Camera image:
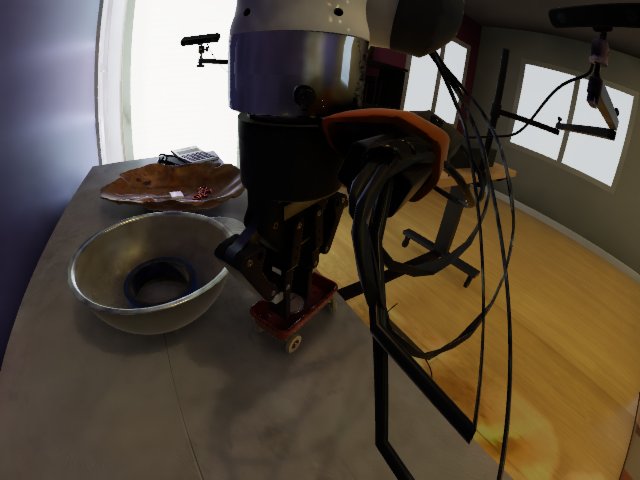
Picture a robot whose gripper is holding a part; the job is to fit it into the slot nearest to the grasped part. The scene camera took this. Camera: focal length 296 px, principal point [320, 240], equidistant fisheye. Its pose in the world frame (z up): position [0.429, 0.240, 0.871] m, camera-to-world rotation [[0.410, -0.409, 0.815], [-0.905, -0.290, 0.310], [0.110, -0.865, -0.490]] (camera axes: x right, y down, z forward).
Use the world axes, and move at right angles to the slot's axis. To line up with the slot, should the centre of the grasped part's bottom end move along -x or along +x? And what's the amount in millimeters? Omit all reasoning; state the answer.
18 mm +x

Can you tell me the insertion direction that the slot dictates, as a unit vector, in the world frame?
[0.00, 0.00, -1.00]

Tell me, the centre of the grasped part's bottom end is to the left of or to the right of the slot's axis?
left

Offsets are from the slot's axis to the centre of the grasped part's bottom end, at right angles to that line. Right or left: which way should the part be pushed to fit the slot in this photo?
It should be pushed to the right.

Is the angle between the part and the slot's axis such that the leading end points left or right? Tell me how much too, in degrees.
4° right

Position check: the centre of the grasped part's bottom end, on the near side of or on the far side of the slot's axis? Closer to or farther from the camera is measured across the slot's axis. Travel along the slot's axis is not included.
near side

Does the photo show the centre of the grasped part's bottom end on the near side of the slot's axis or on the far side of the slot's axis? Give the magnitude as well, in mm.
17 mm to the near side

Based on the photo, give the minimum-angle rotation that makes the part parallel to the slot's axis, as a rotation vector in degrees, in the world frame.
[2, 5, 0]
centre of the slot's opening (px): [296, 297]
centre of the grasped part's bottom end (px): [290, 302]
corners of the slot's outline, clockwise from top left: [249, 309], [307, 269], [338, 285], [283, 332]
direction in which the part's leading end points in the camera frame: [-0.05, 0.83, 0.56]
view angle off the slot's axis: 49°
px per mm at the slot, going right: 1.0
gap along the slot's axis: 6 mm
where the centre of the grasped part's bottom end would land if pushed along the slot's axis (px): [289, 307]
